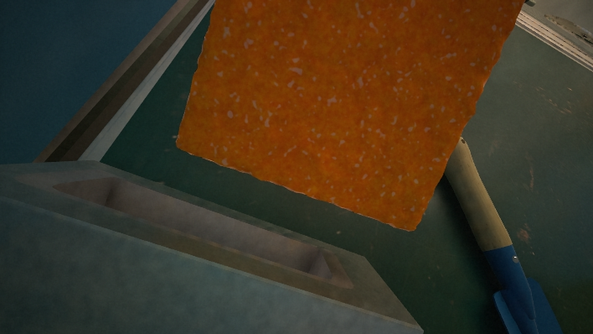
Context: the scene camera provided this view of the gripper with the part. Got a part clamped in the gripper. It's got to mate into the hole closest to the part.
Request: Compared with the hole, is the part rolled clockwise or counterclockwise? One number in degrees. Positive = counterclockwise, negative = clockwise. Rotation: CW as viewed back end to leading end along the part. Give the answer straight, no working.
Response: -2
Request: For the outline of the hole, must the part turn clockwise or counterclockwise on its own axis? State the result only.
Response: counterclockwise
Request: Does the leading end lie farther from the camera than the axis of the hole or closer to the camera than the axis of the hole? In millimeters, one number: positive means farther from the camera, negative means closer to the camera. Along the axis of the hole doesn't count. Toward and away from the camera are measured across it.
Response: 0.8
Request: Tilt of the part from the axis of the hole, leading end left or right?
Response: right
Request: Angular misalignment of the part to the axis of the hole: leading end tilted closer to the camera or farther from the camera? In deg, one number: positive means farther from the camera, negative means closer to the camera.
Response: 7
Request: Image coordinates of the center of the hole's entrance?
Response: (216, 225)
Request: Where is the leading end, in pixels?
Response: (301, 187)
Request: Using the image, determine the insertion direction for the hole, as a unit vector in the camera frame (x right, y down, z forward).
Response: [-0.38, 0.92, 0.05]
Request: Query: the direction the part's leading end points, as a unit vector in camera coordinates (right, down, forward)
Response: [-0.37, 0.92, 0.17]
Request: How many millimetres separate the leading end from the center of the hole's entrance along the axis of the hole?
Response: 19.2 mm
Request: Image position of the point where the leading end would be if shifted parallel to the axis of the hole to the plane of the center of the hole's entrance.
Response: (277, 245)
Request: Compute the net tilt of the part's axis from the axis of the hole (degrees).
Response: 7
